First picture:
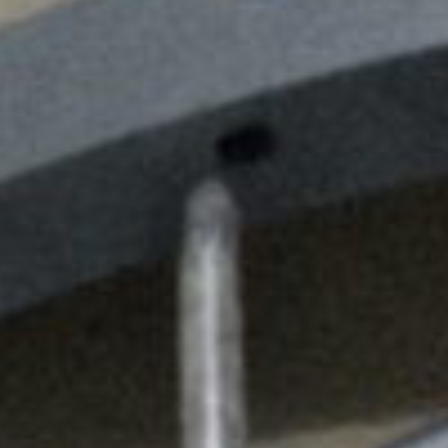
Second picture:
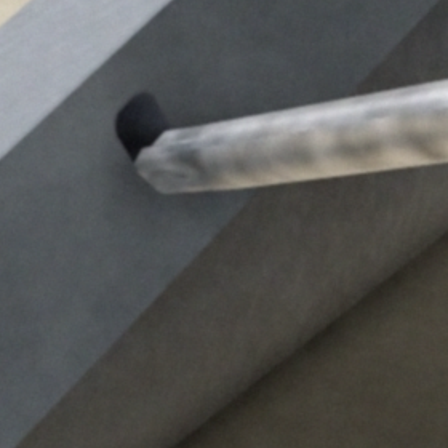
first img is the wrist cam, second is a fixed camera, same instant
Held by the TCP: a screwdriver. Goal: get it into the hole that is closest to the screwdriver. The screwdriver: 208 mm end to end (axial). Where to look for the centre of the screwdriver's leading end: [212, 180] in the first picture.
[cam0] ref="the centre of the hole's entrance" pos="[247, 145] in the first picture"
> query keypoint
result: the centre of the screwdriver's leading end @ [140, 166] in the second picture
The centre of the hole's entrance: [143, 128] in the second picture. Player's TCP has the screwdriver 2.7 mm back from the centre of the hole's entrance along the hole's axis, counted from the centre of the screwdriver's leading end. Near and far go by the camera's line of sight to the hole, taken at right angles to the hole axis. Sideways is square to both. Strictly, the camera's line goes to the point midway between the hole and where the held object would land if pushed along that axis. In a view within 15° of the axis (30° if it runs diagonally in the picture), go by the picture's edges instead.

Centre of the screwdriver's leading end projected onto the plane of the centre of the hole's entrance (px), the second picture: [119, 169]
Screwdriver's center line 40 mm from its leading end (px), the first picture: [217, 419]
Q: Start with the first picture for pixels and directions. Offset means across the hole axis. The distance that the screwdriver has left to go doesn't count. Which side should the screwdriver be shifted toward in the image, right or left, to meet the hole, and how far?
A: Right, 5.0 mm
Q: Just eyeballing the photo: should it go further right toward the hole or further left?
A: It should go further right.
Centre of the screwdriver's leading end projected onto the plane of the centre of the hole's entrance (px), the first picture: [205, 166]
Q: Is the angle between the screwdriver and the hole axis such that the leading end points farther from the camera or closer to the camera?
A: Farther
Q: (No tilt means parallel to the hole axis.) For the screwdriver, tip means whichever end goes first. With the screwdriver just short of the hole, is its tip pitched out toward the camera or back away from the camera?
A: Back away from the camera
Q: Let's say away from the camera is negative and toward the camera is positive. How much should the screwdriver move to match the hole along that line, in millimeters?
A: +0.9 mm
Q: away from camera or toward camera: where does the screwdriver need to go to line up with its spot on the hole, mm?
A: toward camera, 0.9 mm
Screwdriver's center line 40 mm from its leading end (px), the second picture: [415, 123]
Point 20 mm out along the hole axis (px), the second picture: [310, 96]
